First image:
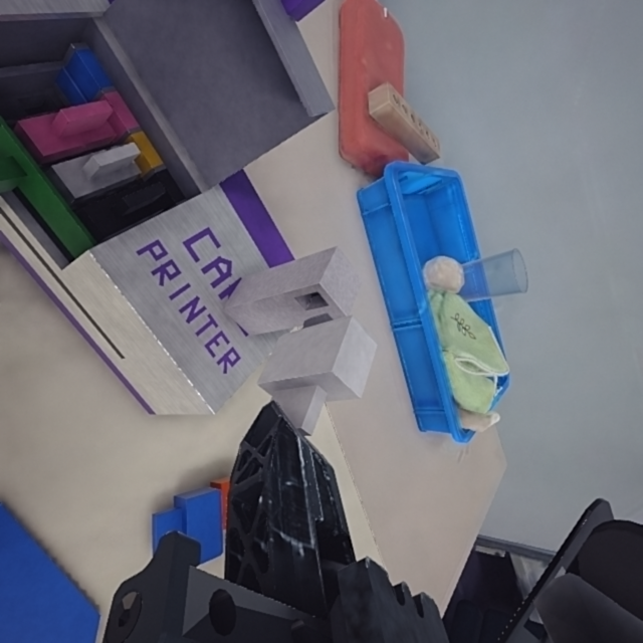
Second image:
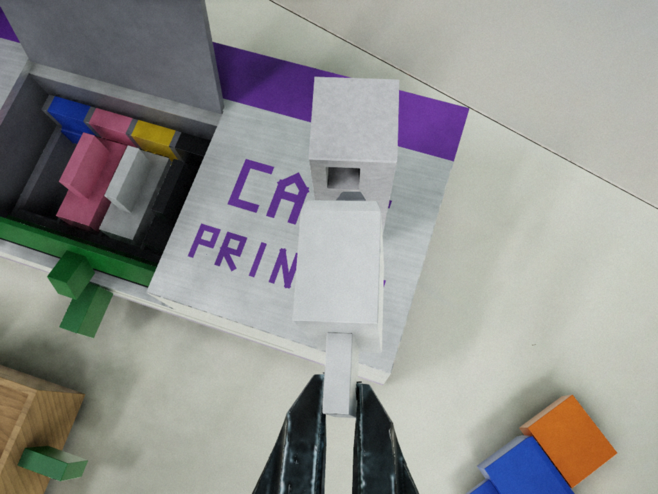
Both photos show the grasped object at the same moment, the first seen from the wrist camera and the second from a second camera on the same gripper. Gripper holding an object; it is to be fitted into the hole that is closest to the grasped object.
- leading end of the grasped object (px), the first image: (321, 318)
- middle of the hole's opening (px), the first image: (311, 301)
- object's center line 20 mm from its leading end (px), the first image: (307, 352)
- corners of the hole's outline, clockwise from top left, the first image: (293, 297), (317, 291), (329, 305), (305, 310)
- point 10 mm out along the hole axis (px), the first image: (304, 316)
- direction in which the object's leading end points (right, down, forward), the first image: [0.32, -0.75, 0.57]
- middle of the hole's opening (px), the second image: (343, 178)
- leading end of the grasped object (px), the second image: (352, 199)
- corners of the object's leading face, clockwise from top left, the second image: (339, 189), (363, 190), (365, 207), (343, 207)
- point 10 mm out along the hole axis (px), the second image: (341, 209)
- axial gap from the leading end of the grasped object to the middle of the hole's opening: 9.9 mm
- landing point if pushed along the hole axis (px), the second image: (354, 166)
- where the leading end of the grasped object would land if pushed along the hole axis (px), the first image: (328, 303)
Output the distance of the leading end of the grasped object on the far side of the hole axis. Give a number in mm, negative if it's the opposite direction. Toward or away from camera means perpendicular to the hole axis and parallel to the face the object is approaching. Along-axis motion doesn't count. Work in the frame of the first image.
-5.0
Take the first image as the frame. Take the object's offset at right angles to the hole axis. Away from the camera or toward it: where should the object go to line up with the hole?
Away from it
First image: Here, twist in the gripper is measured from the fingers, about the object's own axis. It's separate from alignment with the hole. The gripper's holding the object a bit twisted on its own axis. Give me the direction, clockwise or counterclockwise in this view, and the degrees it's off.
Counterclockwise, 5°
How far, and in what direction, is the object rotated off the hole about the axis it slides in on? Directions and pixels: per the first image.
4 degrees counterclockwise
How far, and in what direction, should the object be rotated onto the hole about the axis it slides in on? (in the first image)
4 degrees clockwise
